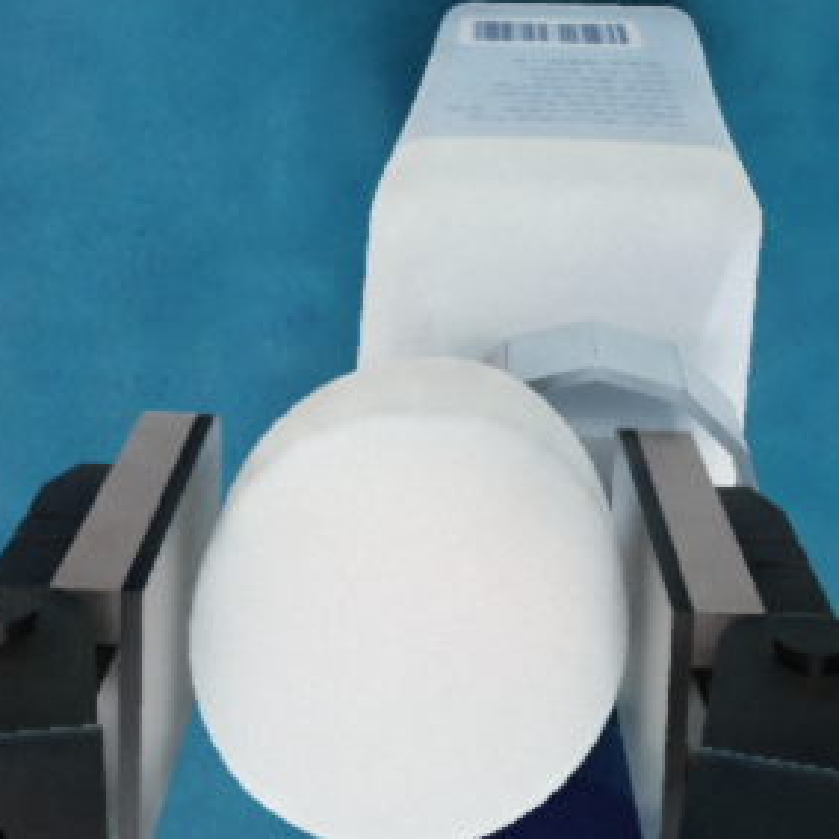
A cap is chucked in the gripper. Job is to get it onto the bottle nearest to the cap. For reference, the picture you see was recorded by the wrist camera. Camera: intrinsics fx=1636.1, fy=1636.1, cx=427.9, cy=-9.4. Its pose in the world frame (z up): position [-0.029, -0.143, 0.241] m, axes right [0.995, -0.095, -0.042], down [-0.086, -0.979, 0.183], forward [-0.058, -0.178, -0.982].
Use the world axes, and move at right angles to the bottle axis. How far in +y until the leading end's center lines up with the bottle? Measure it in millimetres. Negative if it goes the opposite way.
-2

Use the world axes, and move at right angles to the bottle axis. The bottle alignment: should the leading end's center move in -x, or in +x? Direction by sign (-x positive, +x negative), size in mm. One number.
-16

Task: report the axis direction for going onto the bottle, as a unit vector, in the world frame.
[0.00, 0.00, -1.00]

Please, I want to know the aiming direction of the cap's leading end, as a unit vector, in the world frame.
[-0.03, -0.17, -0.98]

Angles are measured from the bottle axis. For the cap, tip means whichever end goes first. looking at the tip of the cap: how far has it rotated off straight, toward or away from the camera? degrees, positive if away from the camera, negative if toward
+10°

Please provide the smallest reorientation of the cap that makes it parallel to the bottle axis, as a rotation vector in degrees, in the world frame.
[10, -2, 0]

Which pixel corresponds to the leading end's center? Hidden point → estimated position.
(414, 559)

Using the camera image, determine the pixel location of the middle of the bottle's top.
(589, 532)

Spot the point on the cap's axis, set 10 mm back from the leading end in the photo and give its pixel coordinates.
(410, 603)

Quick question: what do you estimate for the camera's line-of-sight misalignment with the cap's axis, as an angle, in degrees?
20°

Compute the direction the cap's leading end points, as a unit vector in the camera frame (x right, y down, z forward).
[0.02, -0.01, 1.00]

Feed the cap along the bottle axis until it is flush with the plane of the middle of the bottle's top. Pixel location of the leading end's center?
(418, 524)

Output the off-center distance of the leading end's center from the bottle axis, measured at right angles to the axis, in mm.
16 mm
